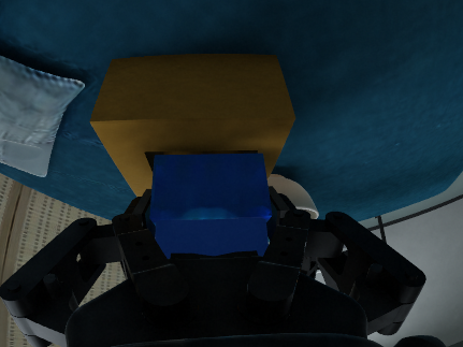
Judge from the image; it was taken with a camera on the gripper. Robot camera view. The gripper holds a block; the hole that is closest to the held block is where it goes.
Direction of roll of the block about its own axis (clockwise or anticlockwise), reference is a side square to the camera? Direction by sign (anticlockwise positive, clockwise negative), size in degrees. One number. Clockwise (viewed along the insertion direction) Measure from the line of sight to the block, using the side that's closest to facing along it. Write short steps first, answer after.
Across its leading end, its midline runs from (162, 178) to (254, 177)
Square to the camera, that would run from (162, 179) to (255, 176)
So it's rolled about 1° clockwise
Answer: -1
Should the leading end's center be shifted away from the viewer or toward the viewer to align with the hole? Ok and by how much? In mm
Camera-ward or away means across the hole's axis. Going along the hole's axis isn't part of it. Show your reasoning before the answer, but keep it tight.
Leading end at (208, 178), hole at (202, 176)
Gap along the axis ≈ 3.0 mm
Pushed straight in, it lands at (208, 174)
Its miss has a component of 2.3 px toward the viewer
Scale that way ≈ 0.65 px/mm
Offset = 2.3 / 0.65 = 3.5 mm
Answer: away, 3.5 mm
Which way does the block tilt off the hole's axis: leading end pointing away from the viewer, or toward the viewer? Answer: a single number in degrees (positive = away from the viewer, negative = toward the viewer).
0
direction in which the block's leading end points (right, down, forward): [-0.02, -0.84, 0.54]
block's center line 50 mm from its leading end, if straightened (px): (209, 253)
